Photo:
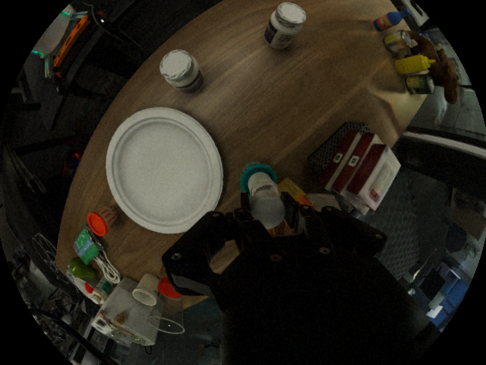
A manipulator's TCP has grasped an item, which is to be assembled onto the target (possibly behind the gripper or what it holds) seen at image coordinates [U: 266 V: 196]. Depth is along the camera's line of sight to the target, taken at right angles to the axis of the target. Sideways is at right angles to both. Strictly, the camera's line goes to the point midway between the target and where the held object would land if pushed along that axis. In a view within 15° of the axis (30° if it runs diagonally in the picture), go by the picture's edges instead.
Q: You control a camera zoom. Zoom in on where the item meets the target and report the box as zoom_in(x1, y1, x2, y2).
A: zoom_in(210, 160, 310, 260)
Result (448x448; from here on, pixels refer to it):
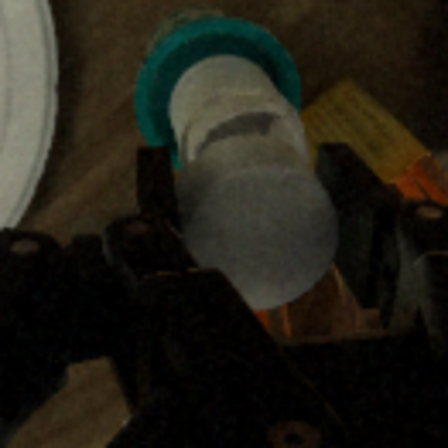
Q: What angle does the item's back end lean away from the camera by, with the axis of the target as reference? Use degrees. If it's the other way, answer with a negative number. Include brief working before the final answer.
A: If it were straight, the item would be seen about 28° from end-on
It's seen about 27° from end-on
Its back end leans 28 - 27 = 1° toward the camera, so its leading end points away from the camera
So: -1
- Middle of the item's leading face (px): (245, 202)
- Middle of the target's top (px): (252, 166)
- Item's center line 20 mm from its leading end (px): (263, 244)
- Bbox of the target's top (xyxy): [191, 109, 310, 220]
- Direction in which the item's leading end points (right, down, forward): [-0.06, -0.30, 0.95]
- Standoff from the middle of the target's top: 19.6 mm
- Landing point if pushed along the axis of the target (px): (230, 168)
